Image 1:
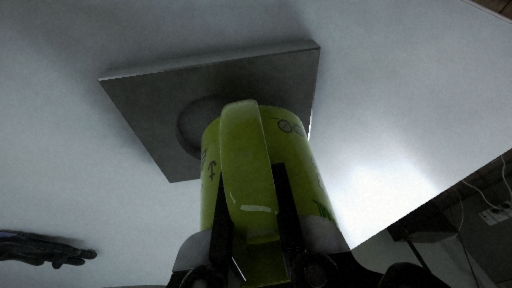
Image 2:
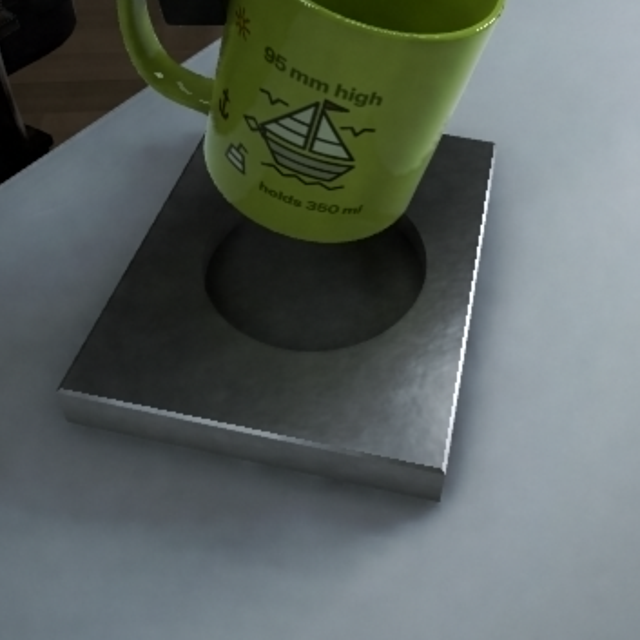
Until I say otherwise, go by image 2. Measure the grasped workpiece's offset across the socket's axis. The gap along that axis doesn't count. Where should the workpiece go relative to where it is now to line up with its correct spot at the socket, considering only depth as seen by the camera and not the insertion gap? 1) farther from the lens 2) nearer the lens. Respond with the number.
2
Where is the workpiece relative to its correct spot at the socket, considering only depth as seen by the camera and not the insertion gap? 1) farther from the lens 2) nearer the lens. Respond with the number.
1
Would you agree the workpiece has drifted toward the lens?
No
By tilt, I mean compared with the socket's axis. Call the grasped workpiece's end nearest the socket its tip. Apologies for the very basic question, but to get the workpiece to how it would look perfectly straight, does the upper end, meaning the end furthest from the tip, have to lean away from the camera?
Yes
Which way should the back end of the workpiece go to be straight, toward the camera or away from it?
Away from the camera, by 3°.
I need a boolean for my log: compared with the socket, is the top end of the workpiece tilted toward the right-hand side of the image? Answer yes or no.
yes
